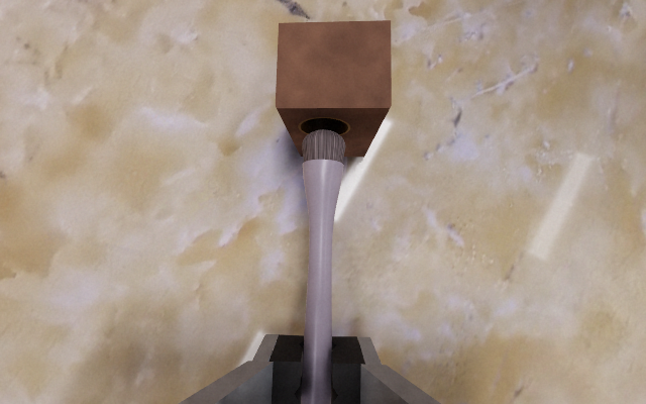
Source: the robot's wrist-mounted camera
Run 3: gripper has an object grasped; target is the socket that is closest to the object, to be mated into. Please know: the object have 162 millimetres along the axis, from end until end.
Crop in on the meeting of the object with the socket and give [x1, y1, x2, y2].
[200, 70, 460, 330]
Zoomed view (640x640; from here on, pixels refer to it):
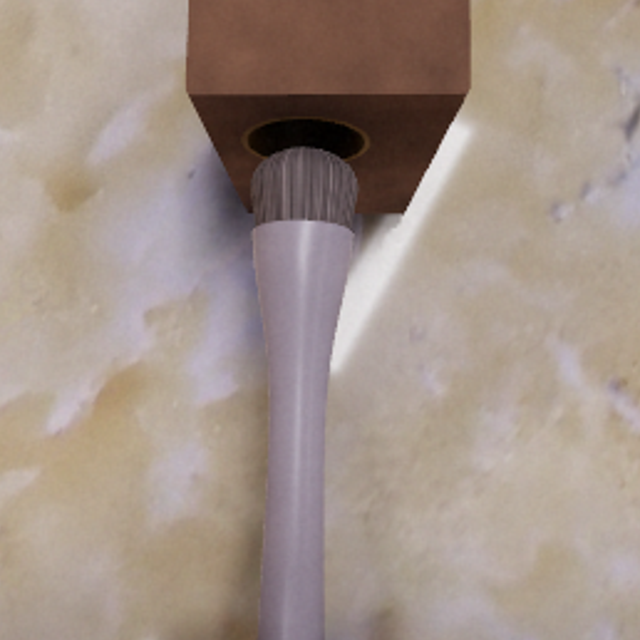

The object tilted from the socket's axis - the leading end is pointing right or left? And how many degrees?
0 degrees

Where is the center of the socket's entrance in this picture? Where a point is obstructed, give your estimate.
(305, 143)

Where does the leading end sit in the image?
(305, 152)

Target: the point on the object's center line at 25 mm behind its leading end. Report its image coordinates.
(300, 308)

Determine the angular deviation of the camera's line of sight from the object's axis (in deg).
66 degrees

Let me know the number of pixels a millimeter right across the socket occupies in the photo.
6.1

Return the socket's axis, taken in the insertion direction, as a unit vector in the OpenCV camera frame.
[0.02, -1.00, 0.08]

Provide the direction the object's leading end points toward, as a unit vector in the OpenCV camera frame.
[0.03, -1.00, 0.09]

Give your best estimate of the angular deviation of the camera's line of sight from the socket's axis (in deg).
66 degrees

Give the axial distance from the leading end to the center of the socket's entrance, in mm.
2 mm

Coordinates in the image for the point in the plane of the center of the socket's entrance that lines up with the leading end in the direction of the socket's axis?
(305, 138)
